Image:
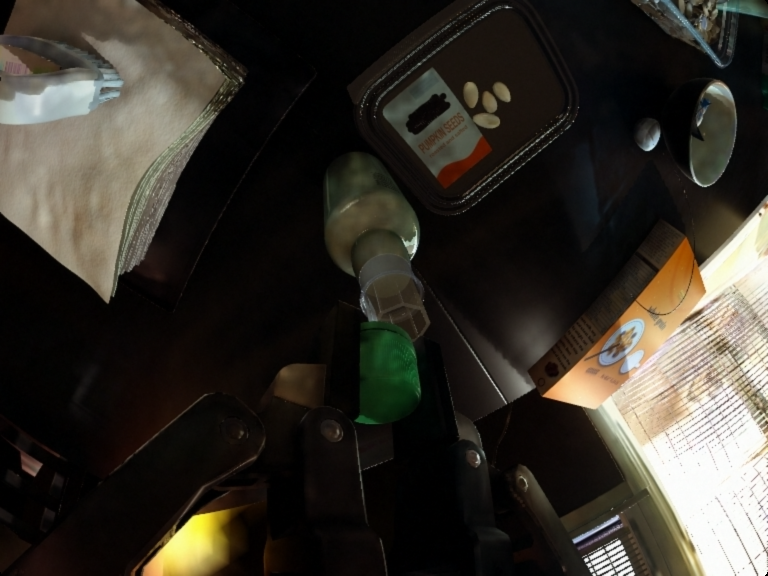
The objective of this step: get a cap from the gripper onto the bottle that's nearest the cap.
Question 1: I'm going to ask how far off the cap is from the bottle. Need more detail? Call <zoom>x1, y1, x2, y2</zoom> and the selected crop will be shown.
<zoom>260, 250, 460, 450</zoom>
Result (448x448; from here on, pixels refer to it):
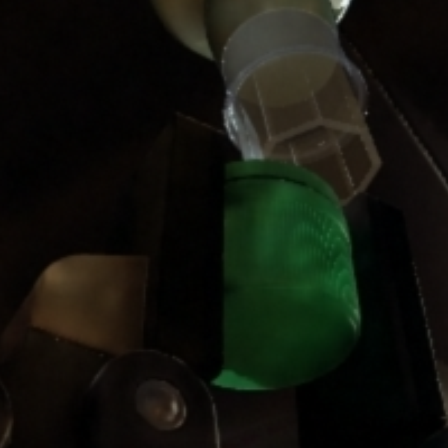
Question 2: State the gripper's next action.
Swing the cap's rear end 6 degrees right, pivoting on its leading end. Move the cap 10 mm right. Then guide it straight on.
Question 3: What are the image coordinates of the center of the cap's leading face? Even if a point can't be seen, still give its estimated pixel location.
(255, 222)
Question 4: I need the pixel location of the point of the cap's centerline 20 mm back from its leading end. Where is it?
(261, 337)
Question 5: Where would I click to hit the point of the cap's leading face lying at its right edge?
(341, 207)
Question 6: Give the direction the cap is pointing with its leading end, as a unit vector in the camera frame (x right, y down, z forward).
[-0.06, -0.59, 0.81]
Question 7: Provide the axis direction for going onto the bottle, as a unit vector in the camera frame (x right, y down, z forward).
[-0.17, -0.59, 0.79]
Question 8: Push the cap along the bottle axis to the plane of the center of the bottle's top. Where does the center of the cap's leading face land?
(248, 187)
